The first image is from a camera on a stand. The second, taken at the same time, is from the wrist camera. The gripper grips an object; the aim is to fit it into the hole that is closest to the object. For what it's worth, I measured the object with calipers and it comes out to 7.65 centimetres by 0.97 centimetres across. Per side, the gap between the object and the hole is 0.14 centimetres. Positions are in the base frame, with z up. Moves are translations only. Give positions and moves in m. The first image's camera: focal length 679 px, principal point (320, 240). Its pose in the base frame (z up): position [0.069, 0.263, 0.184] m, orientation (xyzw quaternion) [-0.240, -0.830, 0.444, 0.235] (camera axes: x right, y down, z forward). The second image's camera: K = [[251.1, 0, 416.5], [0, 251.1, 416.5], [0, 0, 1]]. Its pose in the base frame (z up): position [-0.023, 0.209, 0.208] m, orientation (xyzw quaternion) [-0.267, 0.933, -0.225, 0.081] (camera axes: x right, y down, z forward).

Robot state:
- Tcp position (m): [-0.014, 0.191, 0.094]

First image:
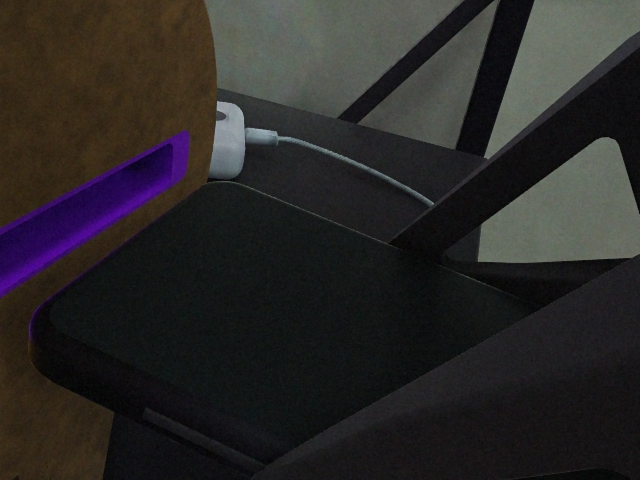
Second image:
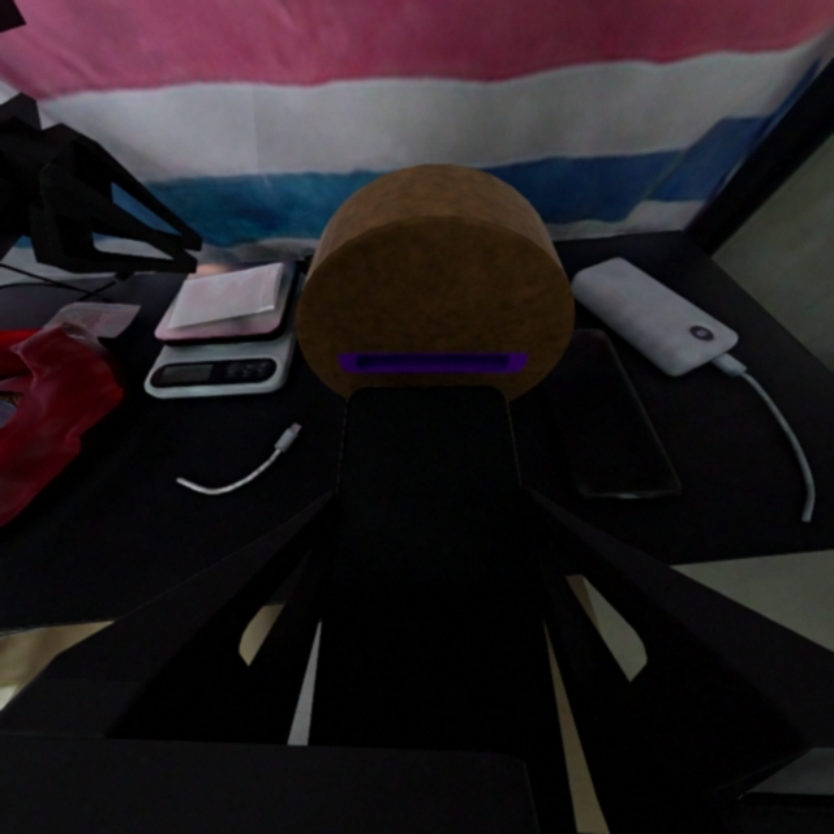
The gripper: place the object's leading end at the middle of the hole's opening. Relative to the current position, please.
[0.005, -0.014, 0.001]
